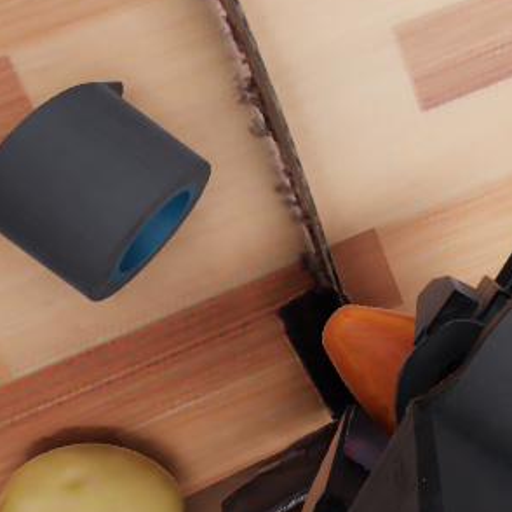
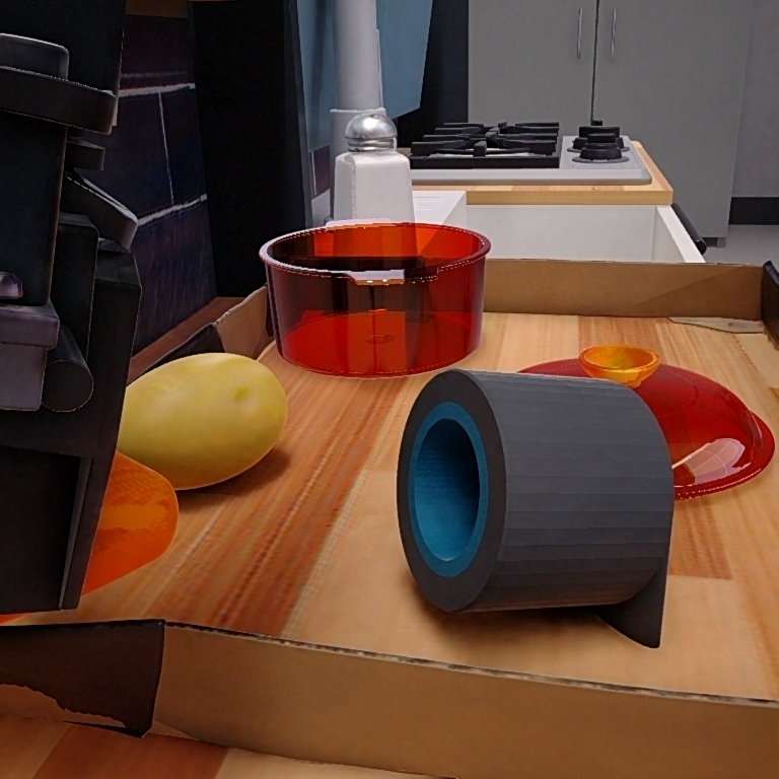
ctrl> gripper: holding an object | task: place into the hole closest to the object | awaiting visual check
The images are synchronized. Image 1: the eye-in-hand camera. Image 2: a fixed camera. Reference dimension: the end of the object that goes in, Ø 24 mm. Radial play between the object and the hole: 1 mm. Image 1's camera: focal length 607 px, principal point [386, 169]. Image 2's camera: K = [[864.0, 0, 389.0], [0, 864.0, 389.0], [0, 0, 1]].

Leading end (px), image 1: [328, 319]
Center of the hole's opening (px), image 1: [156, 231]
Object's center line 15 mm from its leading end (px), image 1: [375, 351]
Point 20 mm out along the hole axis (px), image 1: [218, 277]
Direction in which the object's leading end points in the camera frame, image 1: [-0.83, -0.55, 0.02]
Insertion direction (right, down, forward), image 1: [-0.80, -0.60, -0.02]
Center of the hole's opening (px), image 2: [444, 488]
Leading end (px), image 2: [176, 516]
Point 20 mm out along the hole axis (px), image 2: [343, 487]
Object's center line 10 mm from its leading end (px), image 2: [109, 516]
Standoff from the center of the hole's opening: 5.0 cm
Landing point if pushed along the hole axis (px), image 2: [461, 515]
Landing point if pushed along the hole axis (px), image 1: [176, 206]

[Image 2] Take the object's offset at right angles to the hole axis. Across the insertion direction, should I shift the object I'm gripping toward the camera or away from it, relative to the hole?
I should shift it away from the camera.

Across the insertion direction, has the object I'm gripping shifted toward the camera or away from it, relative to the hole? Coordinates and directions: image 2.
It has shifted toward the camera.

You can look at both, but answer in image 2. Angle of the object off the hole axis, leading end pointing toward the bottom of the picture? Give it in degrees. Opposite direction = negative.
1

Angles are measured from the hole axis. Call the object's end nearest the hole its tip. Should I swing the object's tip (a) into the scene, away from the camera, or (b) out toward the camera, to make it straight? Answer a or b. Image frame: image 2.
b

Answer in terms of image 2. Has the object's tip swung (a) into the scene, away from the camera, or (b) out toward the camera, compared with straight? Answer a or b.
a
